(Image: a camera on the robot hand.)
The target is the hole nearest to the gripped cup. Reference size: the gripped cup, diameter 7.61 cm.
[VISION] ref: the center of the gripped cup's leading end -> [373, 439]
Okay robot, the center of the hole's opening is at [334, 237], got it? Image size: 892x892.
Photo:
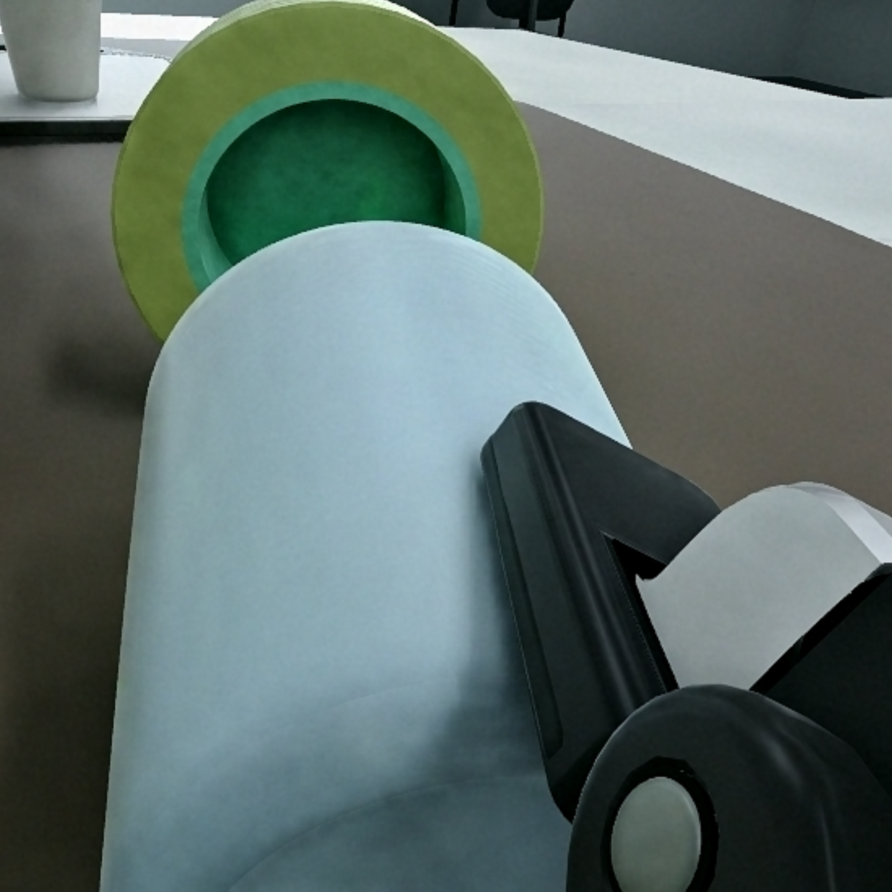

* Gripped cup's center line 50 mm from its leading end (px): [413, 656]
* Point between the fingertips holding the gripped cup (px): [400, 672]
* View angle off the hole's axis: 20°
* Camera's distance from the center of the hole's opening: 24.2 cm
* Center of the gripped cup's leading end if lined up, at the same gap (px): [376, 466]
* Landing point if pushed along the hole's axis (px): [332, 219]
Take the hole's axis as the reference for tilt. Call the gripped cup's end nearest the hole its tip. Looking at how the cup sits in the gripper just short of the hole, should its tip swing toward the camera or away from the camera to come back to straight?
Its tip should swing 5° toward the camera.
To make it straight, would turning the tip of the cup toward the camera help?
Yes
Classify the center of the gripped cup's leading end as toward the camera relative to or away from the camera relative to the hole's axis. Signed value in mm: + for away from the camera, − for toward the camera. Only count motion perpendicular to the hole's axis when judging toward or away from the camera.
-5.9
